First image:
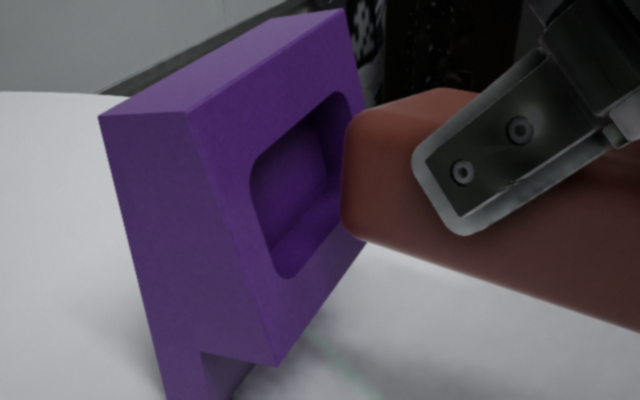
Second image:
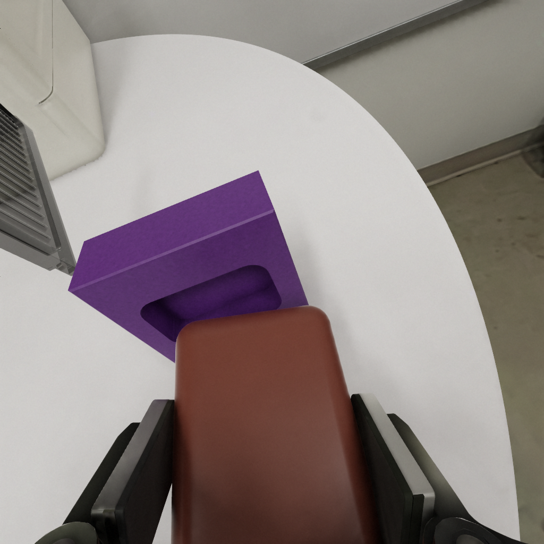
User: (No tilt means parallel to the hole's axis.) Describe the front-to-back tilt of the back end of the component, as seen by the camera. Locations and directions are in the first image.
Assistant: Leaning toward the camera
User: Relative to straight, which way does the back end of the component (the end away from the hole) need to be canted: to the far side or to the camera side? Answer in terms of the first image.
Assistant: Far side
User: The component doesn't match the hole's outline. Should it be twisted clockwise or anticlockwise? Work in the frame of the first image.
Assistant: anticlockwise
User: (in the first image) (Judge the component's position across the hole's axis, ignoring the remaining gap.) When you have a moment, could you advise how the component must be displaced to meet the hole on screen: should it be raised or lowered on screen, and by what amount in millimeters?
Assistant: Lowered, 7.7 mm
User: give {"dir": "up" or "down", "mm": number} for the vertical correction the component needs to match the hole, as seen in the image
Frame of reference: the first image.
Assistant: {"dir": "down", "mm": 7.7}
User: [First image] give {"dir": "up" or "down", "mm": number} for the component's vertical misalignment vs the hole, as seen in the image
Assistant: {"dir": "up", "mm": 7.7}
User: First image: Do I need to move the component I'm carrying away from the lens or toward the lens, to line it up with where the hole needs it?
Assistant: I need to move it toward the lens.
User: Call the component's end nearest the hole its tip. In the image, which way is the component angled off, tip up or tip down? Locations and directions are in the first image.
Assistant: Tip up
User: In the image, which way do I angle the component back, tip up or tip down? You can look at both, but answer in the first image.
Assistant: Tip down
